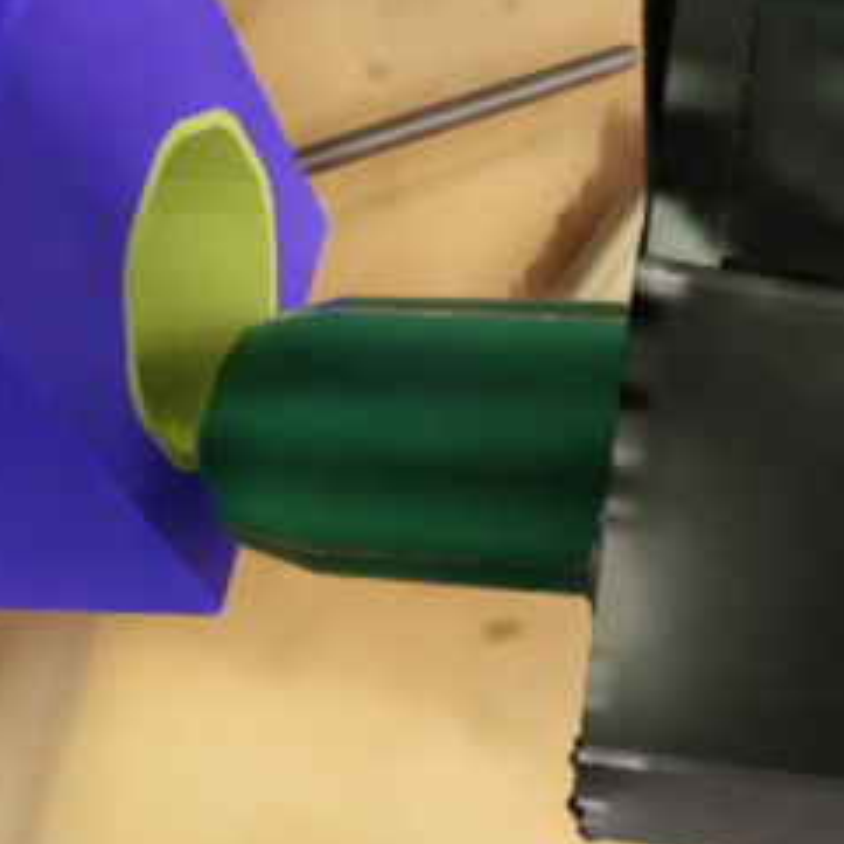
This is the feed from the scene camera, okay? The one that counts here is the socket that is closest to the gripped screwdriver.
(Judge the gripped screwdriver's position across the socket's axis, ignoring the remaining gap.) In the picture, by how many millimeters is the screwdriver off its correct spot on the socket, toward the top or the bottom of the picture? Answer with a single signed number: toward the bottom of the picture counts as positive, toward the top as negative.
+11.6 mm
